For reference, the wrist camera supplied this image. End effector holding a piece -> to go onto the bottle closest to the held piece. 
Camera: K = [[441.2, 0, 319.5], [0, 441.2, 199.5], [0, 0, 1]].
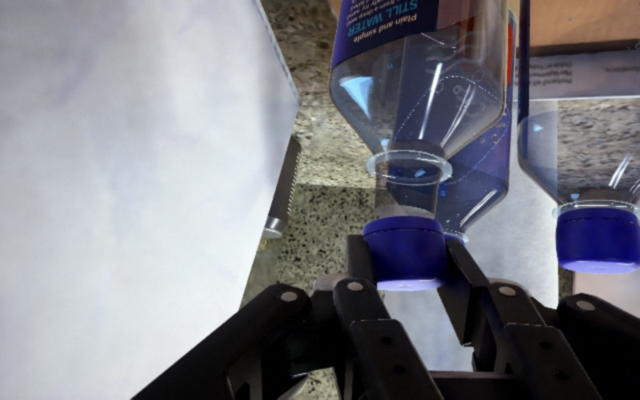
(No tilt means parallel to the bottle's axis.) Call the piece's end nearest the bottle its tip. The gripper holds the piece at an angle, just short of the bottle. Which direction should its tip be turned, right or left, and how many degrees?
Right, 8 degrees
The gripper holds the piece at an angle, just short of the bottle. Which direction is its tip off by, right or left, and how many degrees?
Left, 8 degrees
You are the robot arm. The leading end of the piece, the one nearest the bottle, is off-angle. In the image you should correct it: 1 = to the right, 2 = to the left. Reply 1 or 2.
1
